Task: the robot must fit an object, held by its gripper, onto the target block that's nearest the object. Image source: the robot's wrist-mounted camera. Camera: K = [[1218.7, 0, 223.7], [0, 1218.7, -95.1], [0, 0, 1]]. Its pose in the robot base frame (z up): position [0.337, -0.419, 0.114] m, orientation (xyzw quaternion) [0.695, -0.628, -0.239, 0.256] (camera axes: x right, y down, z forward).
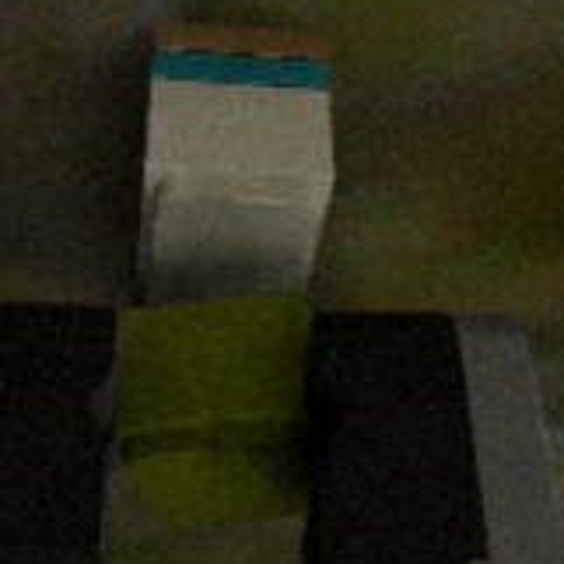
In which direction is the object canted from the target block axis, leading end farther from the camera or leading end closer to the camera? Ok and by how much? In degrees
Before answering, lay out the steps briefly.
If it were straight, the object would be seen about 61° from end-on
It's seen about 63° from end-on
Its rear end leans 63 - 61 = 2° farther from the camera, so its leading end points closer to the camera
So: 2 degrees closer

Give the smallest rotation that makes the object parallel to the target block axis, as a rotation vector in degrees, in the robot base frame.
[-1, 2, 0]

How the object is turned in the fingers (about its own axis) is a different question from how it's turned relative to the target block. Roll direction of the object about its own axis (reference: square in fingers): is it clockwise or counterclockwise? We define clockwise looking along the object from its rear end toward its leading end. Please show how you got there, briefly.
Across its leading end, its midline runs from (136, 356) to (320, 334)
Square in the fingers, that would run from (131, 342) to (321, 348)
So it's rolled about 17° counterclockwise
So: Counterclockwise

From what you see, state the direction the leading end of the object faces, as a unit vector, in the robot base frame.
[0.04, 0.01, -1.00]

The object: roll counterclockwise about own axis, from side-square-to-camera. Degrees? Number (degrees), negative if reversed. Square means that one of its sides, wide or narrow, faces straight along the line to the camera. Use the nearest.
+14

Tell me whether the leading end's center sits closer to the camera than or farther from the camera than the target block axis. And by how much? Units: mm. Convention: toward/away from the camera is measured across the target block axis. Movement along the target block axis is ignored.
0.2 mm closer

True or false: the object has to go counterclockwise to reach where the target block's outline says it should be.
False.

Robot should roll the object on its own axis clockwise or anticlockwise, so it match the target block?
clockwise

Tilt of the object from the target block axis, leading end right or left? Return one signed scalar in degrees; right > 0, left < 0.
0

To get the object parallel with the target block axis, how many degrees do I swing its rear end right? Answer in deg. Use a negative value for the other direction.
0

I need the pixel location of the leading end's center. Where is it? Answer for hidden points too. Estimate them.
(227, 345)

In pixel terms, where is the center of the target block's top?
(225, 273)

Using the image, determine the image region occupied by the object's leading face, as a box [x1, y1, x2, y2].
[107, 286, 337, 397]

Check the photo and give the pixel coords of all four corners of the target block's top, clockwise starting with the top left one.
(154, 193), (321, 205), (286, 341), (140, 333)

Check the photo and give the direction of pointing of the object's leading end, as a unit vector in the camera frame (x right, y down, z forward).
[0.00, -0.69, 0.73]

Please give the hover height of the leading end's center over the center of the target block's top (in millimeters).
7.0

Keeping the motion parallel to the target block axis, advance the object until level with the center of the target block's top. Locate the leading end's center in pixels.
(227, 271)

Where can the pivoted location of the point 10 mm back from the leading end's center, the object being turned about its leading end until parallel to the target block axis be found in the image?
(225, 466)
